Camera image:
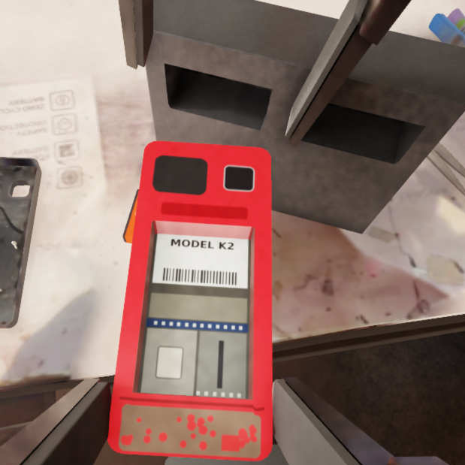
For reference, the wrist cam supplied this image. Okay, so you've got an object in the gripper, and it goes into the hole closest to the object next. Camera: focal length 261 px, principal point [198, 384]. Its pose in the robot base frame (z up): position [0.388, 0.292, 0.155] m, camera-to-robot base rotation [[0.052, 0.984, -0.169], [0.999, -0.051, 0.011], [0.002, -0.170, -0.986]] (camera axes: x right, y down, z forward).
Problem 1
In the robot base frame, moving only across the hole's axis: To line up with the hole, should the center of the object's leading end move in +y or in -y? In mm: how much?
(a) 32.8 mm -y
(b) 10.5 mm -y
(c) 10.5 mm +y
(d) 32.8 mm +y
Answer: b

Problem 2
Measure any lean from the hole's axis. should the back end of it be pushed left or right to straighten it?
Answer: left

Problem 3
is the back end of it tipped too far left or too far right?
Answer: right

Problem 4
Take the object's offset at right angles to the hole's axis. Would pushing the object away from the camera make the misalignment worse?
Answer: No

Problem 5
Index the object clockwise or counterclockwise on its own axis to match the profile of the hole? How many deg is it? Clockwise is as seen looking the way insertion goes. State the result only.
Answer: 0.5 degrees counterclockwise

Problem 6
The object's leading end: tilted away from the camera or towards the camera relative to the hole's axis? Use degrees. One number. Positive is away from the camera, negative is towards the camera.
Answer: 7.2

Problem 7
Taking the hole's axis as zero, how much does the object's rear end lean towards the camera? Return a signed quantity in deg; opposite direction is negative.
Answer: 7.2

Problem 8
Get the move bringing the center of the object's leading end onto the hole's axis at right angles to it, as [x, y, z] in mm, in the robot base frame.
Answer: [-3.8, -10.5, -15.5]

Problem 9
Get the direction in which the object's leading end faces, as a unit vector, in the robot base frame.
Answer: [-0.99, 0.11, -0.05]

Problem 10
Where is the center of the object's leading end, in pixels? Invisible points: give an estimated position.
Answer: [207, 161]

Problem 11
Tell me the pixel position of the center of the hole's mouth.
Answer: [216, 99]

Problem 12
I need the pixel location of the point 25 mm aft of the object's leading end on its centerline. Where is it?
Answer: [204, 214]

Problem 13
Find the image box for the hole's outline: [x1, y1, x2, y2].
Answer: [164, 63, 271, 131]

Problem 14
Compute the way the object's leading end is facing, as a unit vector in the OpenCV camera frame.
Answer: [0.06, -0.97, 0.22]

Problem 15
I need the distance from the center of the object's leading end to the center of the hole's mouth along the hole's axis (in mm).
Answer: 54.2

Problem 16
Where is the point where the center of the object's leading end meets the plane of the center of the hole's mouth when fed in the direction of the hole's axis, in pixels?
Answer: [243, 60]
